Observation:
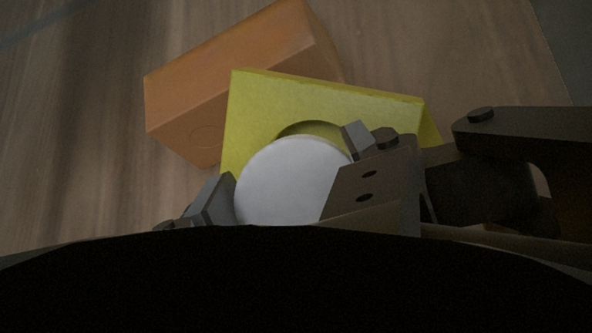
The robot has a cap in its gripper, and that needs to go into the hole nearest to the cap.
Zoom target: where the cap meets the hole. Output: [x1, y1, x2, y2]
[180, 10, 460, 290]
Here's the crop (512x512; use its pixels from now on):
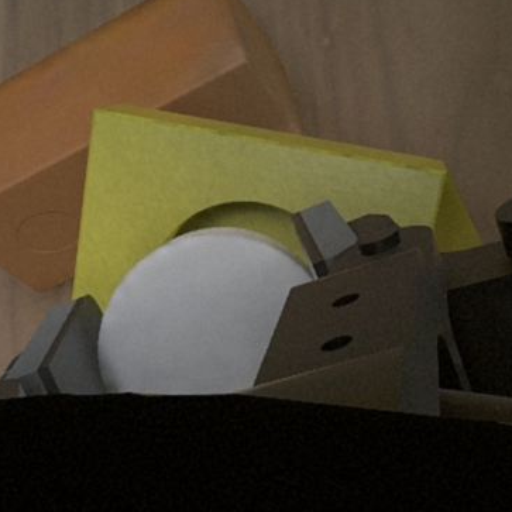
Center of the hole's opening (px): [245, 302]
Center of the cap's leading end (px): [223, 334]
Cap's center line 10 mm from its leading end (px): [220, 345]
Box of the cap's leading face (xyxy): [116, 226, 331, 439]
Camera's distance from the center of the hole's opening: 18.9 cm
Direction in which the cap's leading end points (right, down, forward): [0.07, -0.11, 0.99]
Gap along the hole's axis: 35.5 mm
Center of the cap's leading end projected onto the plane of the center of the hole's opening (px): [256, 284]
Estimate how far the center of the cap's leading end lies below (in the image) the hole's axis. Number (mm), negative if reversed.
-4.0
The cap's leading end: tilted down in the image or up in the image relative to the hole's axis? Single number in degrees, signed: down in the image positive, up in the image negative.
8
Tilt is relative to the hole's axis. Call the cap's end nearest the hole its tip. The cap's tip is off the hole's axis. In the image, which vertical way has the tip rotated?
Down
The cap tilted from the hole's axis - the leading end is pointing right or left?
Left
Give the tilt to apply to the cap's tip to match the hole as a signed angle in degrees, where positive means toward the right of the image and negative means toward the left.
+8°
